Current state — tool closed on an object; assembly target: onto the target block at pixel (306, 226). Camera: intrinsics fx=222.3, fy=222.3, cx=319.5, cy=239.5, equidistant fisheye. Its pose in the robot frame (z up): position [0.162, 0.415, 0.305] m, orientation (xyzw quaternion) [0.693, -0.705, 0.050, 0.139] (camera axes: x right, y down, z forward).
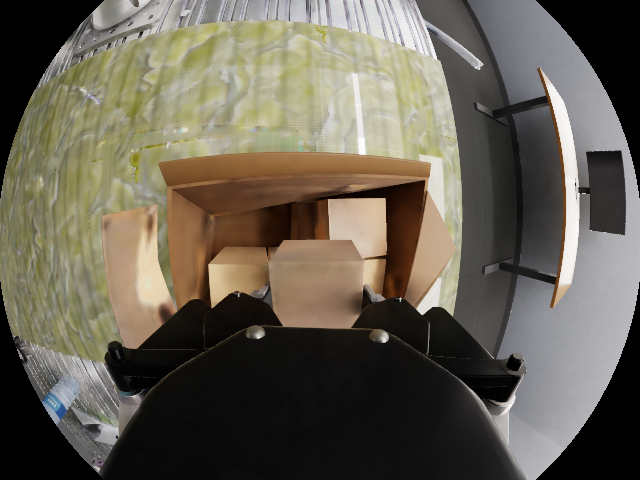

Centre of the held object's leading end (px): (318, 271)
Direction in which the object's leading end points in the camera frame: [-0.02, -0.25, 0.97]

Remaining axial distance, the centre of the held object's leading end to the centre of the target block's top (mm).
Hard to tell from nearly end-on: roughly 60 to 86 mm. A look from the side would help.
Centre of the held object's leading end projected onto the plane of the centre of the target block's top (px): (303, 256)

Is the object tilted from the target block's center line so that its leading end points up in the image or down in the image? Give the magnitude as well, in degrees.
7° up

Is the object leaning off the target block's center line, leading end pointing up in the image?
Yes

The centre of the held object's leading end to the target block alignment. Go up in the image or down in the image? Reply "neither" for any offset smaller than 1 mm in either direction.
Up

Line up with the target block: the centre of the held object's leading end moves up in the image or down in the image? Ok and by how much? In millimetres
34.2 mm up

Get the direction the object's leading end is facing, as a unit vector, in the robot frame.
[0.13, -0.25, -0.96]

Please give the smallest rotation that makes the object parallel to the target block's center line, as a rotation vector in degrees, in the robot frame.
[14, 7, 0]

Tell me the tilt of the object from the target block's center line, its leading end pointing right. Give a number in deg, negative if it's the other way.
+14

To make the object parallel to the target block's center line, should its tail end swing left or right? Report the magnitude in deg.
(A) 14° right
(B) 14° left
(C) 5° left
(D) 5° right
A

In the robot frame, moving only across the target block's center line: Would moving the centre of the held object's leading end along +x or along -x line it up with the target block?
+x
